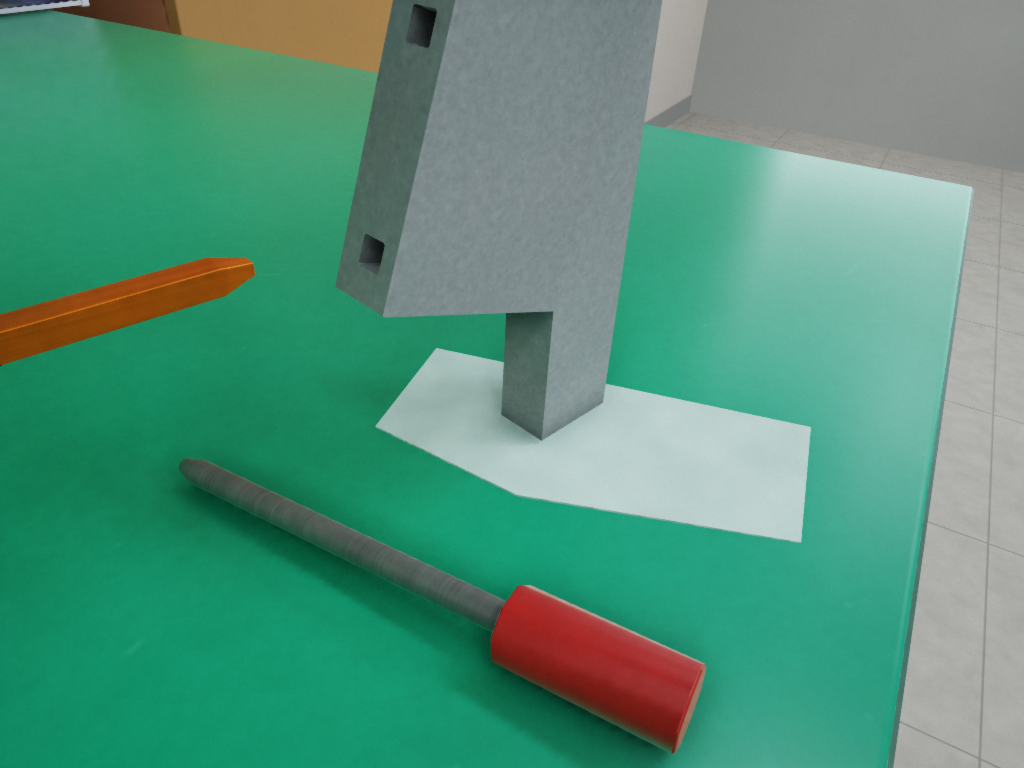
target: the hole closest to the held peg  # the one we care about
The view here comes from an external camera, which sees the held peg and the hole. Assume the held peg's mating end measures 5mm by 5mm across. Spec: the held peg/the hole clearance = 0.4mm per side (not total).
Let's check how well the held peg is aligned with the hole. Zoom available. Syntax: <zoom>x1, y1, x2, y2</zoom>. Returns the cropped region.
<zoom>80, 110, 450, 480</zoom>
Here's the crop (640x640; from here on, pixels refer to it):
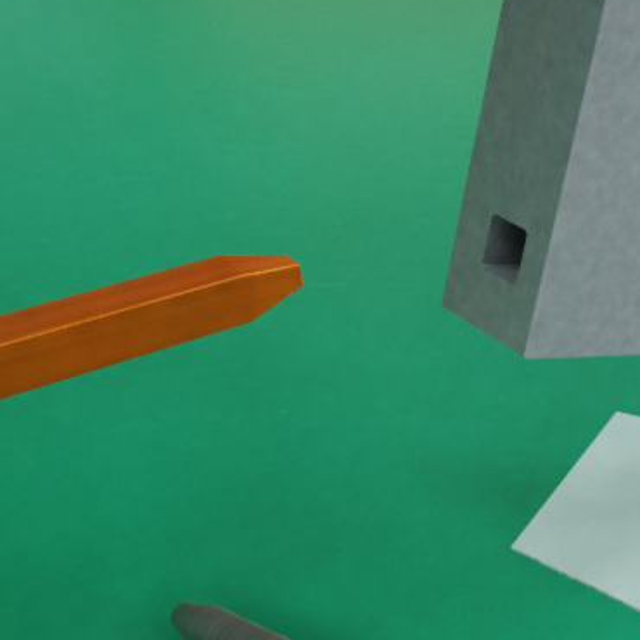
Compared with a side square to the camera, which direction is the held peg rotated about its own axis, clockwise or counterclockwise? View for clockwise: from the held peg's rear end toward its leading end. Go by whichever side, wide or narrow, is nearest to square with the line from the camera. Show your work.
Across its leading end, its midline runs from (294, 255) to (299, 285)
Square to the camera, that would run from (291, 254) to (303, 286)
So it's rolled about 27° clockwise
Answer: Clockwise
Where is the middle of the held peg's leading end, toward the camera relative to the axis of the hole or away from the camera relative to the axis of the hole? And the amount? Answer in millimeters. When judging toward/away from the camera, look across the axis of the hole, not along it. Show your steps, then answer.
Leading end at (297, 270), hole at (504, 249)
Gap along the axis ≈ 18.1 mm
Pushed straight in, it lands at (454, 274)
Its miss has a component of 49.3 px away from the camera
Scale that way ≈ 6.11 px/mm
Offset = 49.3 / 6.11 = 8.1 mm
Answer: Away, 8.1 mm
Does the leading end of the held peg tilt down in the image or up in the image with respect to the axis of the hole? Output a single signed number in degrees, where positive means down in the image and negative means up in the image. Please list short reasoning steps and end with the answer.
Leading end at (297, 270)
20 mm back along its center line: (76, 334)
If it were straight, that would be at (74, 264)
The difference has a component of 71.9 px down in the image
At about 12.07 px/mm, that's 71.9 / 12.07 = 6.0 mm
Its rear end leans asin(6.0 / 20) = 17° that way, so its leading end points up in the image
Answer: -17
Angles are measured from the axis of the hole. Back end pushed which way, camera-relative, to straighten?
Toward the camera.
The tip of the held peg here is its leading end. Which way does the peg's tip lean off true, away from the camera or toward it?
Toward
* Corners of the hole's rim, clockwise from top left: (492, 212), (527, 231), (515, 286), (481, 266)
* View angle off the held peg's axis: 70°
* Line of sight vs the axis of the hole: 51°
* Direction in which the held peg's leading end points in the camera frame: [0.74, -0.37, 0.57]
